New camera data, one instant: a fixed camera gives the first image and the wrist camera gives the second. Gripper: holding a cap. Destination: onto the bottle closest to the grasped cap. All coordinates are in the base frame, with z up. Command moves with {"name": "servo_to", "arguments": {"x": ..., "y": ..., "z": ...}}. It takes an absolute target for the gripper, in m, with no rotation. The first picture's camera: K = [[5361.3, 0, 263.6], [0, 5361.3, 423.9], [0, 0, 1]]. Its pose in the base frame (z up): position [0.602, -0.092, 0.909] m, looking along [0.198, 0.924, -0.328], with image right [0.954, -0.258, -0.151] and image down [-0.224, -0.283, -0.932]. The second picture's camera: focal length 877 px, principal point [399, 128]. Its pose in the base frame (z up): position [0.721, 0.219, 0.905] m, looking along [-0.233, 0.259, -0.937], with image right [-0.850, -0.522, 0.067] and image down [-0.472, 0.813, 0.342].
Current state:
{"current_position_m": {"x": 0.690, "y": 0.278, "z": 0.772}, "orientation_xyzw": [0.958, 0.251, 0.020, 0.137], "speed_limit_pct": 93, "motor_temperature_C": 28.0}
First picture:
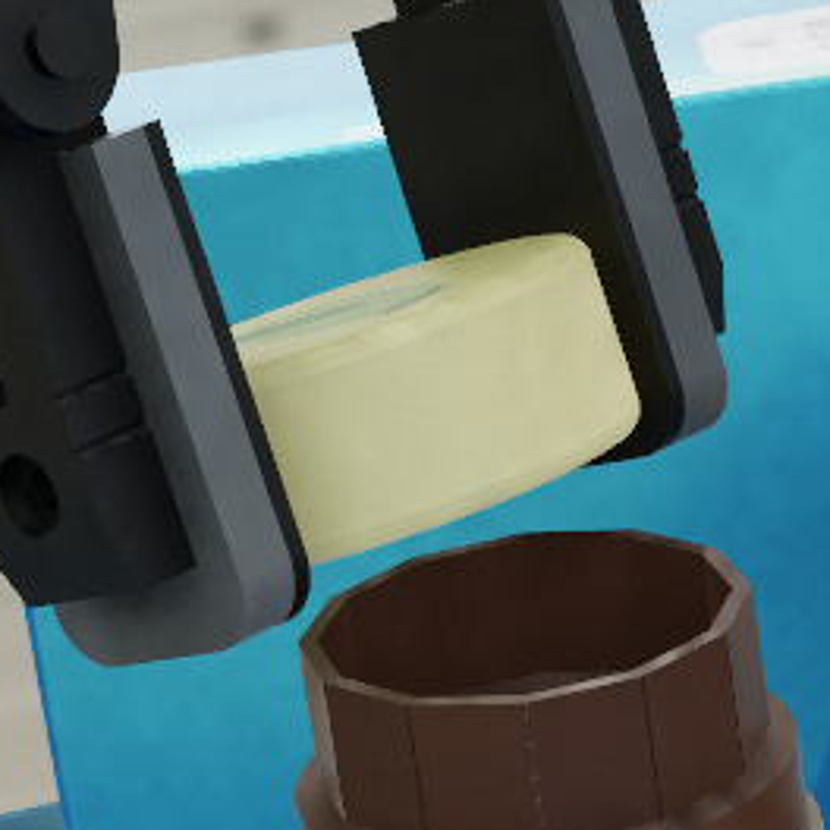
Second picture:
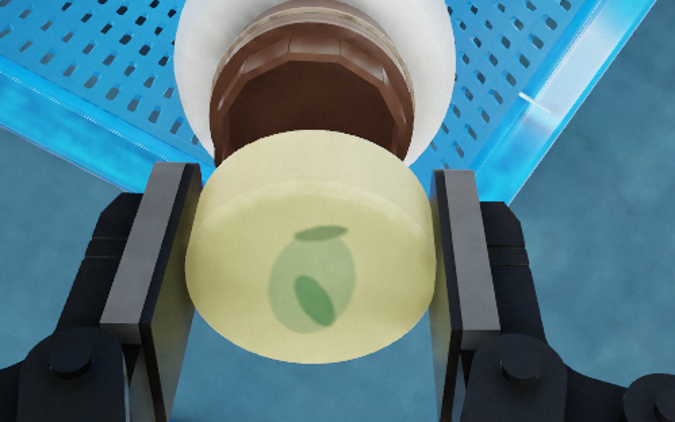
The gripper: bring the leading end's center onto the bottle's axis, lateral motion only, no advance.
{"name": "servo_to", "arguments": {"x": 0.696, "y": 0.269, "z": 0.772}}
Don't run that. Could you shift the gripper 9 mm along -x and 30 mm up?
{"name": "servo_to", "arguments": {"x": 0.681, "y": 0.278, "z": 0.802}}
